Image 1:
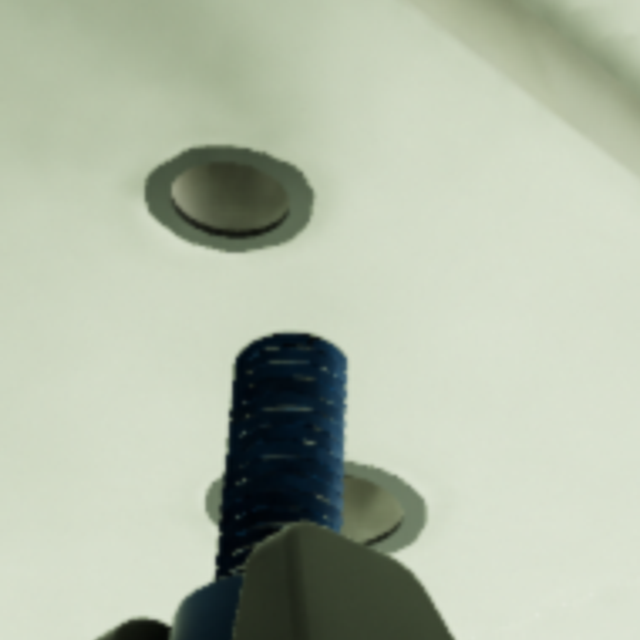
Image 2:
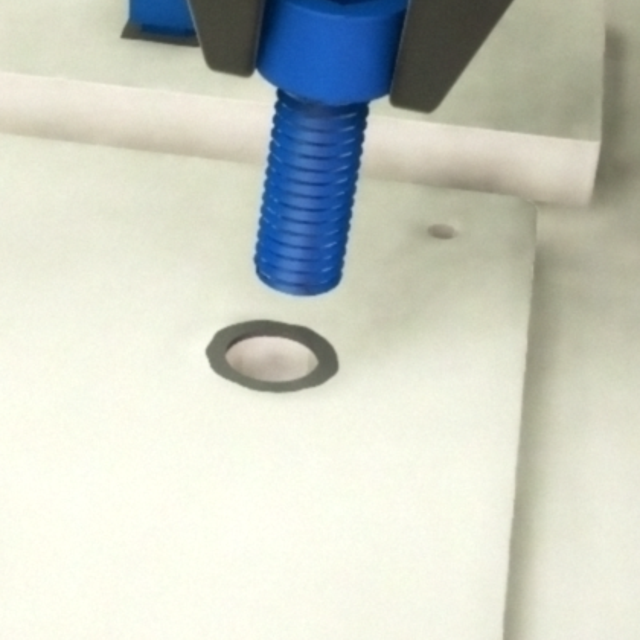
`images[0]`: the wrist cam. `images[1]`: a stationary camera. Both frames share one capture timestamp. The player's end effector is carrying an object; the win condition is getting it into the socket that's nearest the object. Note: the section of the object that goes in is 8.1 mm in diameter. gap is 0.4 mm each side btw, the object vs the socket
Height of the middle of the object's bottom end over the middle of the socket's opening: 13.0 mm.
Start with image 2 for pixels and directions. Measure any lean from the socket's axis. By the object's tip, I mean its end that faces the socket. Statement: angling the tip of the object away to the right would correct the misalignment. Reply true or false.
true
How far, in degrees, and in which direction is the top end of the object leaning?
3° to the right
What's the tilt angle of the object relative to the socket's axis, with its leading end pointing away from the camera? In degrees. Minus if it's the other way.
0
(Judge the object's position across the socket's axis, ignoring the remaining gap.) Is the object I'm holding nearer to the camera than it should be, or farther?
It's nearer than it should be.
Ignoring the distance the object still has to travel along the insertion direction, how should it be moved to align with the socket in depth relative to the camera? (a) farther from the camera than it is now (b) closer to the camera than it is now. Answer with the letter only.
a
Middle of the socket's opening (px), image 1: (230, 201)
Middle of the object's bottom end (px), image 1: (291, 362)
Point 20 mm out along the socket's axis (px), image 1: (199, 428)
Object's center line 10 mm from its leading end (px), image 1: (283, 482)
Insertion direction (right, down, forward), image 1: [0.03, -0.78, 0.63]
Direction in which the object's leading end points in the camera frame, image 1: [0.00, -0.75, 0.66]
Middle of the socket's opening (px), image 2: (271, 355)
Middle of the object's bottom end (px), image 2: (297, 272)
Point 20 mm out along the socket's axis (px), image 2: (286, 173)
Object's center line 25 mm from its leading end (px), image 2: (335, 18)
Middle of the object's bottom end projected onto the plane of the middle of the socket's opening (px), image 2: (287, 389)
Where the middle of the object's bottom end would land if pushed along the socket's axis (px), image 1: (304, 221)
